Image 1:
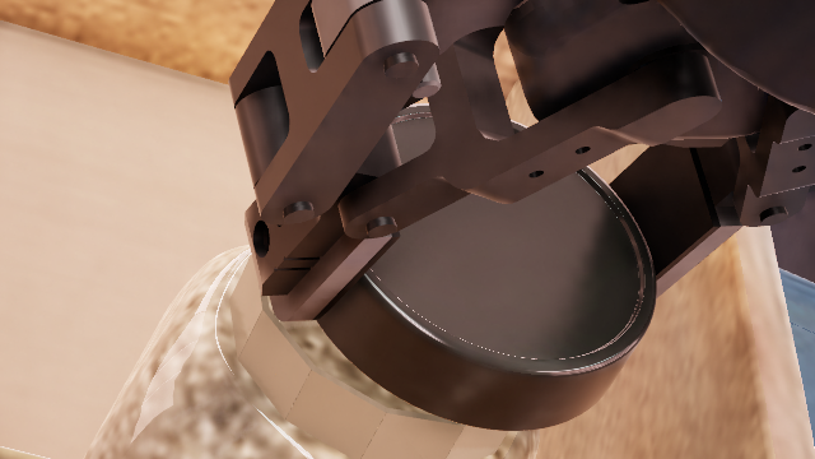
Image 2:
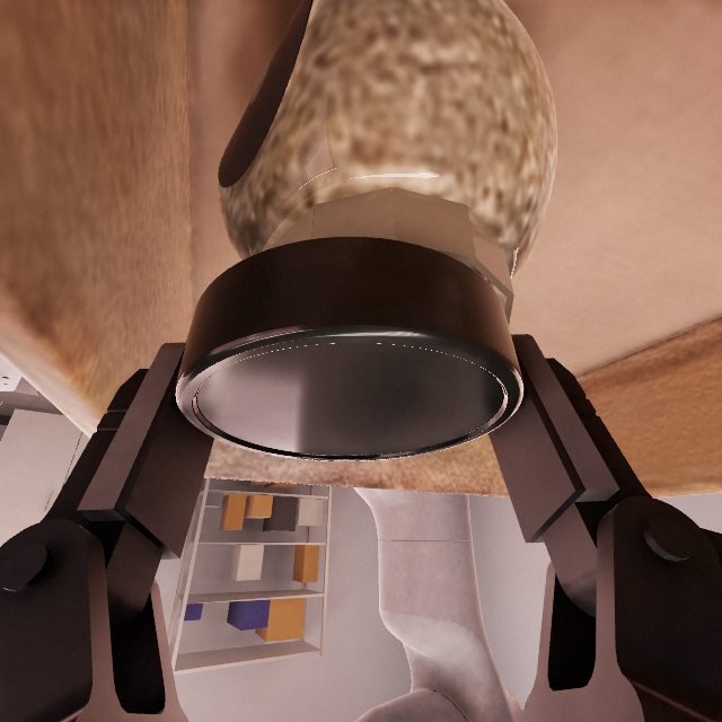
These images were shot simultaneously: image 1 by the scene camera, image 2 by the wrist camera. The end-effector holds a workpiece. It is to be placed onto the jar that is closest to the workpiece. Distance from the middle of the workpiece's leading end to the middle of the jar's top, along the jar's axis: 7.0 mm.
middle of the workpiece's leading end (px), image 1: (459, 291)
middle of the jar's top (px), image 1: (402, 305)
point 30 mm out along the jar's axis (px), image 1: (464, 189)
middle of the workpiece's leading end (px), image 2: (351, 350)
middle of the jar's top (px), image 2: (385, 332)
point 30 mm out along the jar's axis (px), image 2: (387, 458)
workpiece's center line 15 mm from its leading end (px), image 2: (352, 413)
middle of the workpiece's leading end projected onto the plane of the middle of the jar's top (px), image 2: (352, 324)
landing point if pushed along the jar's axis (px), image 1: (444, 317)
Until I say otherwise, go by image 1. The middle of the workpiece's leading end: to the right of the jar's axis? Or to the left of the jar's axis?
right
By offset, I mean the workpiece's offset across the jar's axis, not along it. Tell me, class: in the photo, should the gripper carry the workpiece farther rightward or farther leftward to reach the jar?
It should carry it farther leftward.
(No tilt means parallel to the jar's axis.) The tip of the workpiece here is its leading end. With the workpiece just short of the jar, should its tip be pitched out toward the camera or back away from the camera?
Out toward the camera
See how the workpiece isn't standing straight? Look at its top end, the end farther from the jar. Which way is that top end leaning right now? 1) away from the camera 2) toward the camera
2
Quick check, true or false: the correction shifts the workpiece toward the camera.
True
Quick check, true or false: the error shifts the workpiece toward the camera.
False
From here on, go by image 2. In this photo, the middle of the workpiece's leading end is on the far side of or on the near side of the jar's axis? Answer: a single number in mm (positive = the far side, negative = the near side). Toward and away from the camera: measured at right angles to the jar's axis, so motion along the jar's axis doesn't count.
-3.5
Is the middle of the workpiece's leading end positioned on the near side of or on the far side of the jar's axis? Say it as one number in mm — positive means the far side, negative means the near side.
-3.5
